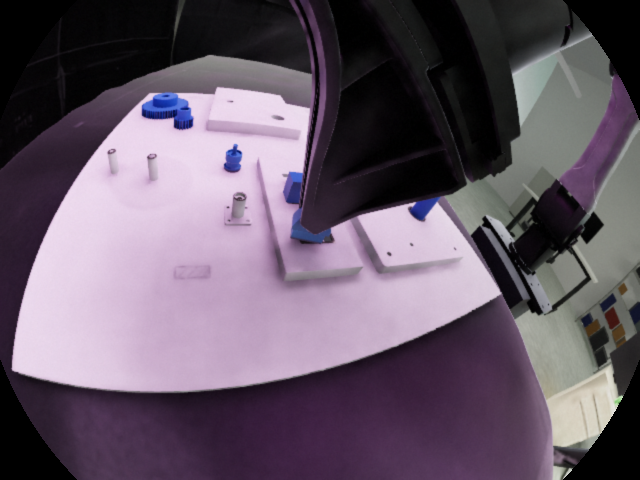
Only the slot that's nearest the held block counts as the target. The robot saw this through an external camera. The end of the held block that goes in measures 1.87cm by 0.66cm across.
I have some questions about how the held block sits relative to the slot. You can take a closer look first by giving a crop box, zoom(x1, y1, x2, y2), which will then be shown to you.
zoom(260, 190, 360, 290)
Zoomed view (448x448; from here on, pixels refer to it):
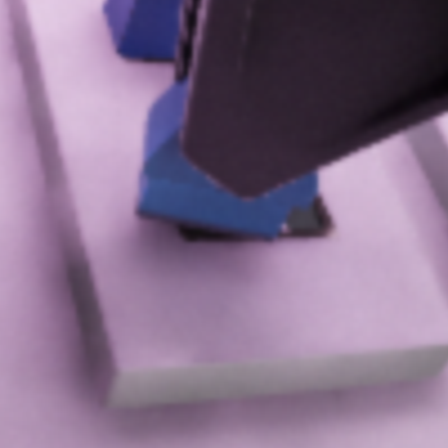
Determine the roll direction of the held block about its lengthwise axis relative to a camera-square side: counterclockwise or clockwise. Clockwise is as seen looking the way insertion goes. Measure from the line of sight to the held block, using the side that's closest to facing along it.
Counterclockwise
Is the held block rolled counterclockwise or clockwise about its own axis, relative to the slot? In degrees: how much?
15.4 deg clockwise
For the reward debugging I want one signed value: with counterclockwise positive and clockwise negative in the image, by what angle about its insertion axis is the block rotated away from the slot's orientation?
-15.4°
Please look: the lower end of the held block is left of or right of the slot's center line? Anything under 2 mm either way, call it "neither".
Left
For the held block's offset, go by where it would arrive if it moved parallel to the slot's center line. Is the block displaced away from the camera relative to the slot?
No
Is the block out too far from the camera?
No
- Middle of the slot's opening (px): (251, 207)
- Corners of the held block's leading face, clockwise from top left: (137, 179), (271, 206), (274, 243), (135, 216)
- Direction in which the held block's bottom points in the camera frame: [-0.33, 0.64, 0.69]
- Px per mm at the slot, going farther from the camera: 4.9
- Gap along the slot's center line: 3.0 mm
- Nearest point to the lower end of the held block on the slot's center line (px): (258, 192)
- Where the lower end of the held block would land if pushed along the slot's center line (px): (199, 226)
